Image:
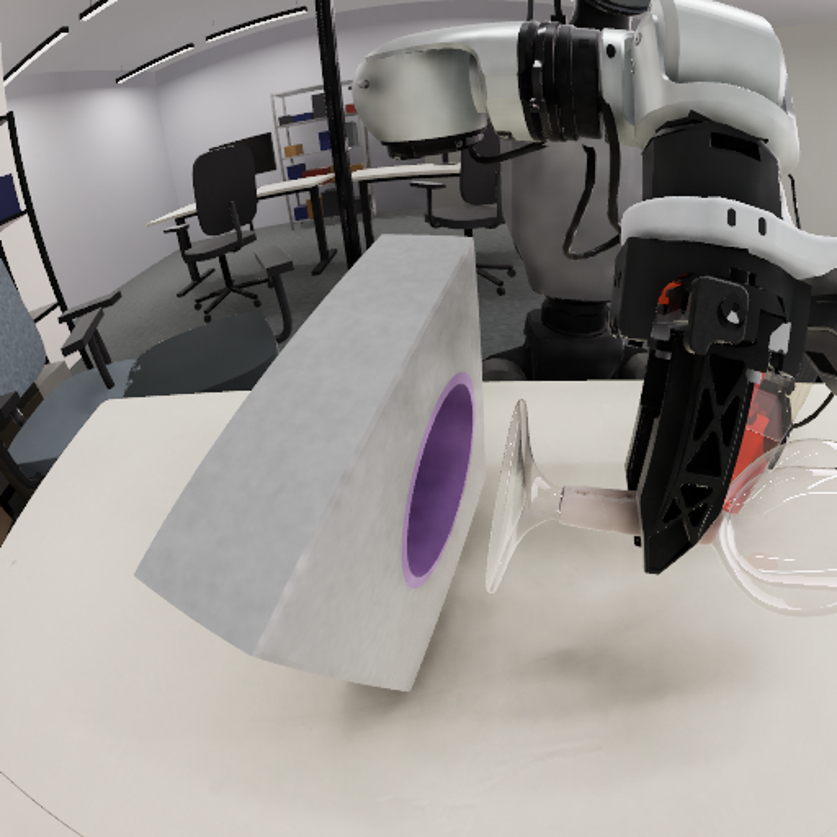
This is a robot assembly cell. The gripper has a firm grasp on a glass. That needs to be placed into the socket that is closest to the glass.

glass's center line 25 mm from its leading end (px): [576, 506]
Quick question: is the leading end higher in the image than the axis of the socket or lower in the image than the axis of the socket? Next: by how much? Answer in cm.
0.0 cm
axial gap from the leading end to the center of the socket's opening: 2.3 cm
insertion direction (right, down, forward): [-0.93, -0.18, 0.32]
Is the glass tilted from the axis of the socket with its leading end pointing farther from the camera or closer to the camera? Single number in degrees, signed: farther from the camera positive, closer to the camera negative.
0
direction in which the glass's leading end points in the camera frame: [-0.94, -0.12, 0.31]
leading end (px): [506, 496]
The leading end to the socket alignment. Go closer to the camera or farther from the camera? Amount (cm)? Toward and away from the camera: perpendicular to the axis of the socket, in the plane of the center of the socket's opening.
Unclear from this view: probably between 0.5 cm closer and 0.6 cm farther. A closer look or another angle would help.
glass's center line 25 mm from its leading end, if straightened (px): [575, 510]
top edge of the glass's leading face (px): [520, 401]
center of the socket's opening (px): [445, 481]
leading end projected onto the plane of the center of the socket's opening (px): [445, 482]
